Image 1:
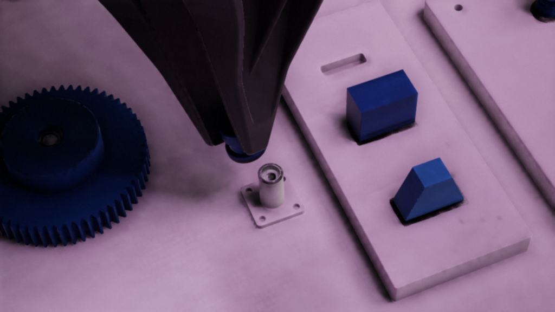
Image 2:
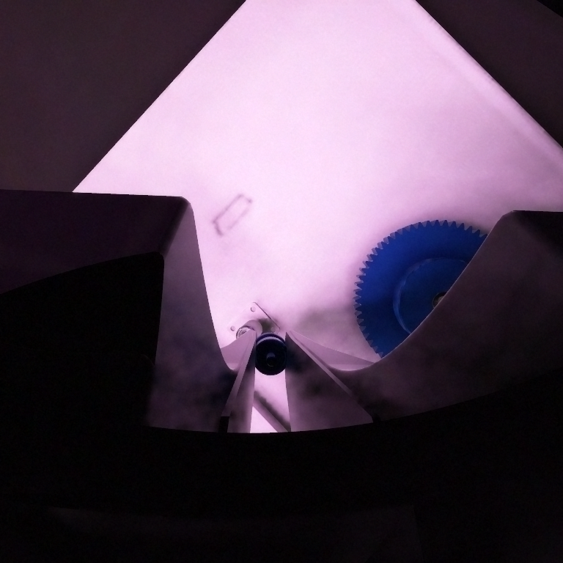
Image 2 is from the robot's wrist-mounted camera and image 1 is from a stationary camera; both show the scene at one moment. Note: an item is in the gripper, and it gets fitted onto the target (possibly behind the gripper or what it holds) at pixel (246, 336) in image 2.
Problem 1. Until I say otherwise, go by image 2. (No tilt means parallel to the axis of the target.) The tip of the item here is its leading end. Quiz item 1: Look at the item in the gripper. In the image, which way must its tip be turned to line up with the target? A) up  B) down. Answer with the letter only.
A
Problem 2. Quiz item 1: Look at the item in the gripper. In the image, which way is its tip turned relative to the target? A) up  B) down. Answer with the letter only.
B
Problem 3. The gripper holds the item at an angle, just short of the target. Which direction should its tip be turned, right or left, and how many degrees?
Right, 10 degrees
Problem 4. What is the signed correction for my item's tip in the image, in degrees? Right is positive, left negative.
10°
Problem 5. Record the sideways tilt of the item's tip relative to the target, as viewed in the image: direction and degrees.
Left, 10°
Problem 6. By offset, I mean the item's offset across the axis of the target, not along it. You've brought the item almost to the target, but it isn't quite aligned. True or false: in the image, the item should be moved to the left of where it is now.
True
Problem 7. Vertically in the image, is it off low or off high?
Low
